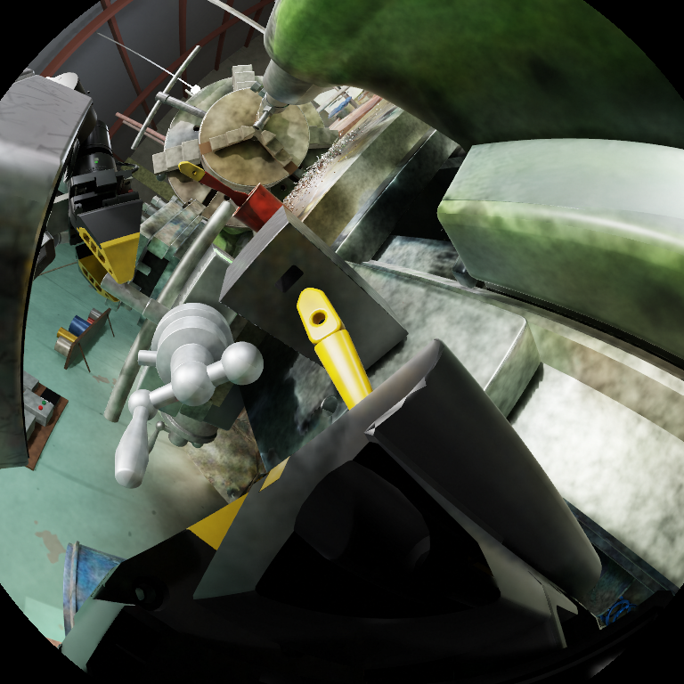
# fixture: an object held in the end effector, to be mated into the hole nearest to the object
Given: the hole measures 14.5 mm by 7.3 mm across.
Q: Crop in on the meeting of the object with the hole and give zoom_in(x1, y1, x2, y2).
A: zoom_in(210, 240, 380, 410)
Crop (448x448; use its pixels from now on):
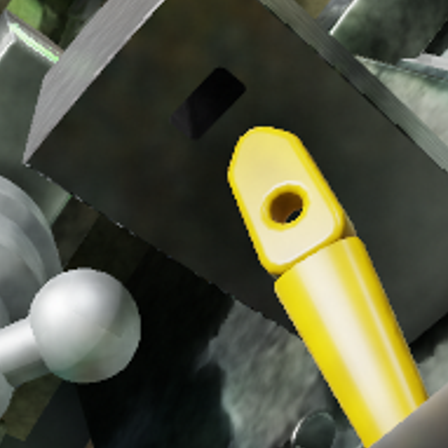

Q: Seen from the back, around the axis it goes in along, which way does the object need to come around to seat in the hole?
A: Counterclockwise

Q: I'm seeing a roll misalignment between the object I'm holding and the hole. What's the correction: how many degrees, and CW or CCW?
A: 16° CCW

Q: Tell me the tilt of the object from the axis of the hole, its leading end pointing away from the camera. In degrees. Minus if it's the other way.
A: -17

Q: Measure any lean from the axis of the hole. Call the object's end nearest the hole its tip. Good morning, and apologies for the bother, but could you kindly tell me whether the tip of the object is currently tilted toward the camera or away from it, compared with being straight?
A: Toward

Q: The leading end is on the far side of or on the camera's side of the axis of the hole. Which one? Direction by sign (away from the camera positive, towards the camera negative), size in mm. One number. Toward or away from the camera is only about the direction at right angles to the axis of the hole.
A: -0.6

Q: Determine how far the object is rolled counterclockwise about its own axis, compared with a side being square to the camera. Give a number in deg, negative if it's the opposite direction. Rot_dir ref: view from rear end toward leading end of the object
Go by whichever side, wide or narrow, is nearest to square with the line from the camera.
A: 8

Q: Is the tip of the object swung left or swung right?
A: It's swung left.

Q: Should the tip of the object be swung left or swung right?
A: It should be swung right.

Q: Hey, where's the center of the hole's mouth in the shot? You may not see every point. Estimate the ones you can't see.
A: [207, 104]

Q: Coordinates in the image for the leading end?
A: [255, 139]

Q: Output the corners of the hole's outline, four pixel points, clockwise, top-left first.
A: [219, 63], [248, 87], [195, 142], [166, 120]

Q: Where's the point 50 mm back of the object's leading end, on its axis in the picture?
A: [388, 404]

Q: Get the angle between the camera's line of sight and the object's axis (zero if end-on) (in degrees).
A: 47°

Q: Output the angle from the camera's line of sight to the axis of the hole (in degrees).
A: 25°

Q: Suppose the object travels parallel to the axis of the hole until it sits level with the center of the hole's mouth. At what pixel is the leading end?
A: [241, 92]
